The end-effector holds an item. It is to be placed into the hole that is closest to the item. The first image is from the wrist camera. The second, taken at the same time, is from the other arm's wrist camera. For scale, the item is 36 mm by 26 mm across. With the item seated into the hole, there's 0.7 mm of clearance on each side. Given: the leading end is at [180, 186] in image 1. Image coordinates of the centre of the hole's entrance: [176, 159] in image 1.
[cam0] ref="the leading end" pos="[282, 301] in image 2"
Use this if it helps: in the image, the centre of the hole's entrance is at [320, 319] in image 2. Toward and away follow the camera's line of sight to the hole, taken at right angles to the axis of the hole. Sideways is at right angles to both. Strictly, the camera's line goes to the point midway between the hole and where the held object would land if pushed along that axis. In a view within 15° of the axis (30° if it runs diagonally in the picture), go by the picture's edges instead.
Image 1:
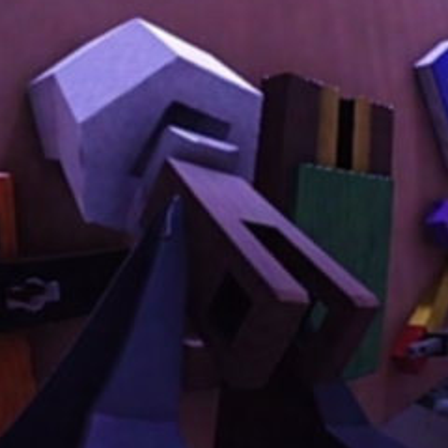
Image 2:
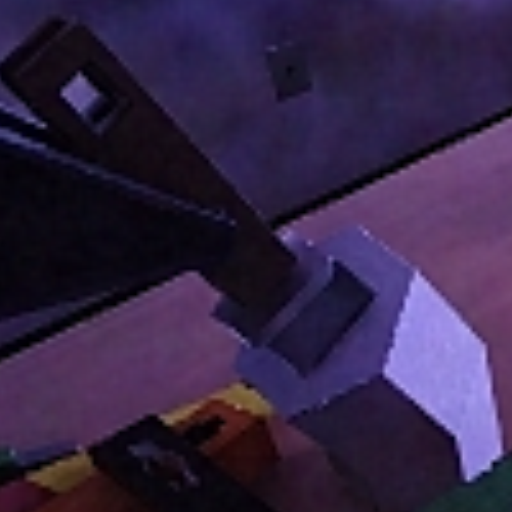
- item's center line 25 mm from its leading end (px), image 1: [208, 222]
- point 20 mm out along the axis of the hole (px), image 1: [202, 192]
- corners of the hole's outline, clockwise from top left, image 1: [171, 98], [233, 125], [180, 211], [115, 194]
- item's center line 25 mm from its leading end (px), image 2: [218, 235]
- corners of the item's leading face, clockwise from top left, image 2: [303, 253], [339, 270], [259, 353], [227, 331]
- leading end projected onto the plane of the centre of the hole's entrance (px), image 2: [309, 324]
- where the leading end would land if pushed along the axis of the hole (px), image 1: [165, 166]
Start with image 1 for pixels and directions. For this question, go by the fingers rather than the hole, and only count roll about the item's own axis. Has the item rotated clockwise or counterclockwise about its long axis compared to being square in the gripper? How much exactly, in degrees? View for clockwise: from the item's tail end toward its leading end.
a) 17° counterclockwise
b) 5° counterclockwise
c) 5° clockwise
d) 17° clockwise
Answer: b
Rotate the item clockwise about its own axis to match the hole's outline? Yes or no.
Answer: yes
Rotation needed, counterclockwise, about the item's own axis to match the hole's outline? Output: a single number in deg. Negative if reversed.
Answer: -5
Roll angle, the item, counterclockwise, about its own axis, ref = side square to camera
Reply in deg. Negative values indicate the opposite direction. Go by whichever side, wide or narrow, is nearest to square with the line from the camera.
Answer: 35
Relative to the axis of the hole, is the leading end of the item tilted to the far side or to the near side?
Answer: far side
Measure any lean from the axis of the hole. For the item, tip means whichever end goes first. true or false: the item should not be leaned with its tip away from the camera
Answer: true
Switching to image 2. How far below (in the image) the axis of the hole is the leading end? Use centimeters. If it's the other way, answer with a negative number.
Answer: 0.37
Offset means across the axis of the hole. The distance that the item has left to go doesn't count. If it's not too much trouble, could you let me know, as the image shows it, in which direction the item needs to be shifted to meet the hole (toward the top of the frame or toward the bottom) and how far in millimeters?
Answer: Toward the top of the frame, 3.7 mm
